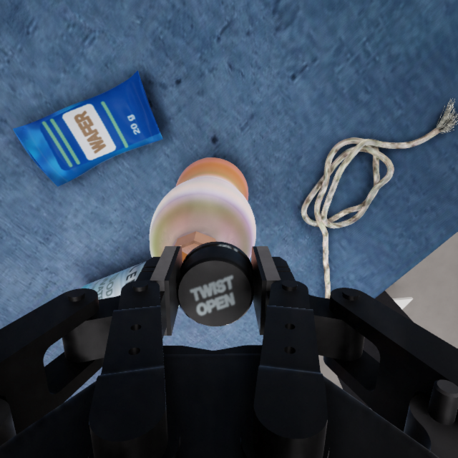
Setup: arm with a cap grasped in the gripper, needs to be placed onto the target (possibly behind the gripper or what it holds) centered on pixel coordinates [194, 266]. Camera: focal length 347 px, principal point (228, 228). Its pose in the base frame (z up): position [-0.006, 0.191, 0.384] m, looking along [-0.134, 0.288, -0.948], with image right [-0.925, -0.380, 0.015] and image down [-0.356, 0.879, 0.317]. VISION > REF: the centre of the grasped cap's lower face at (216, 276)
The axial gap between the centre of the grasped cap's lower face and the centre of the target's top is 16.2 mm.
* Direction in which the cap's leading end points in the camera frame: [-0.02, -0.30, 0.95]
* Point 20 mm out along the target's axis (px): (191, 286)
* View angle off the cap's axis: 25 deg
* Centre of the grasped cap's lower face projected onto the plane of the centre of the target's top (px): (217, 261)
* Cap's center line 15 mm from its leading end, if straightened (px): (216, 292)
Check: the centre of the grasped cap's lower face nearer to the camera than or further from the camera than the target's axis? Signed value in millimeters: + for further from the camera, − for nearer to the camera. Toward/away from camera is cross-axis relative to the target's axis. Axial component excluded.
-4
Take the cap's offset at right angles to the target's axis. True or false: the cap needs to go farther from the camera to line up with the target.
True
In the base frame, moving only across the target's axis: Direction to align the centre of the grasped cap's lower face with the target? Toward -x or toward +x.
+x
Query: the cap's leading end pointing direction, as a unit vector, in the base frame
[-0.01, 0.02, -1.00]
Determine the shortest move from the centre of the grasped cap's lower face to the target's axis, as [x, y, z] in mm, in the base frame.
[9.3, 6.8, 0.0]
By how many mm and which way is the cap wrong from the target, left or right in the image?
11 mm right
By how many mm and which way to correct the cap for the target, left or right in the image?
11 mm left
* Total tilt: 1 deg
